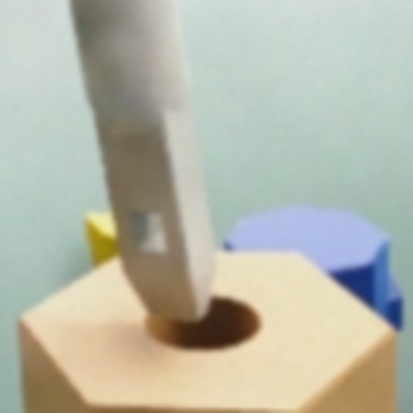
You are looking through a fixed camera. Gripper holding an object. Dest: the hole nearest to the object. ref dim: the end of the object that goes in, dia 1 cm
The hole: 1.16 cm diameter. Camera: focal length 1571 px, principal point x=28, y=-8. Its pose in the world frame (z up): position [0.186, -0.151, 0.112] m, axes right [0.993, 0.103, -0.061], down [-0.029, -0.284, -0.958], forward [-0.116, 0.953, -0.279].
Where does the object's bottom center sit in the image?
x=177, y=315

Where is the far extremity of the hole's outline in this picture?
x=201, y=294

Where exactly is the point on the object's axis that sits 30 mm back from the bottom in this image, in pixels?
x=125, y=22

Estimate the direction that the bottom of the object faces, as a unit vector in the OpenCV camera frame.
[0.18, 0.97, 0.19]

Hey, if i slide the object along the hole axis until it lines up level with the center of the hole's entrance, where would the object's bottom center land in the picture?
x=178, y=328

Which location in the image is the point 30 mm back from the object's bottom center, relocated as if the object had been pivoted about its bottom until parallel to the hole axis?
x=166, y=25

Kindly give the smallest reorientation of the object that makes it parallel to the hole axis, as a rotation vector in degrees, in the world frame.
[4, 7, 0]

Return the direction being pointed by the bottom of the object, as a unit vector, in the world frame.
[0.13, -0.08, -0.99]

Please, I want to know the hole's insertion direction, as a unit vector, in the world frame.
[0.00, 0.00, -1.00]

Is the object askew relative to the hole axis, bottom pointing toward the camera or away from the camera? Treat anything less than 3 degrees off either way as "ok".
toward

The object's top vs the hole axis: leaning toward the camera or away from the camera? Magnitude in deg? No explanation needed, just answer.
away, 5 degrees

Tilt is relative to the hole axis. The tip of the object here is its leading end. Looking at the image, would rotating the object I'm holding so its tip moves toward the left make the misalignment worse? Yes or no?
No

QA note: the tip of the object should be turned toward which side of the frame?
Left

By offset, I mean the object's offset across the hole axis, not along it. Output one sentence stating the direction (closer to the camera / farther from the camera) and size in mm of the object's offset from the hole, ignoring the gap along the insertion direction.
The object is 1.2 mm closer to the camera.

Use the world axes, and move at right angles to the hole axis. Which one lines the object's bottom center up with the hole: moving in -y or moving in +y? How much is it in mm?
+y, 1.3 mm

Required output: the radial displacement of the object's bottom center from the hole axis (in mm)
2.7 mm
